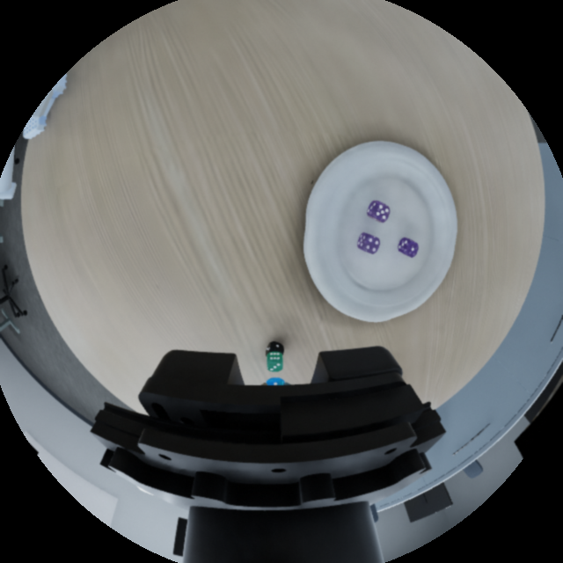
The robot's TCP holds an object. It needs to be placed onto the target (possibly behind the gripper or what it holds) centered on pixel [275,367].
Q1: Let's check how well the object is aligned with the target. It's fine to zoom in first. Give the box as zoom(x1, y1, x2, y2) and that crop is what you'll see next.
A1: zoom(210, 330, 310, 430)
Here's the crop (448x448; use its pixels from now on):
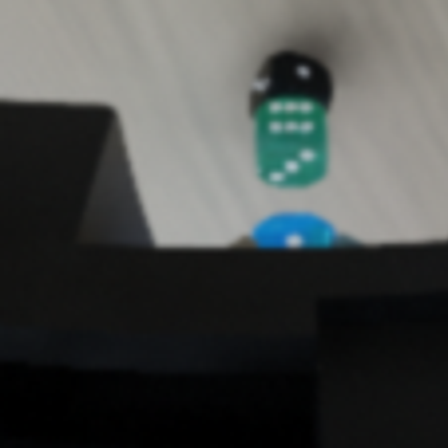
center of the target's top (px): (292, 166)
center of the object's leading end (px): (293, 235)
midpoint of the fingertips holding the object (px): (290, 255)
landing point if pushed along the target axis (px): (290, 154)
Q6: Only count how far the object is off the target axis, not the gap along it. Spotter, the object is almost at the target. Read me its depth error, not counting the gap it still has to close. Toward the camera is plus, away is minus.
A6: +3.4 mm
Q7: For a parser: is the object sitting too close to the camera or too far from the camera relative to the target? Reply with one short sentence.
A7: It is too close to the camera.
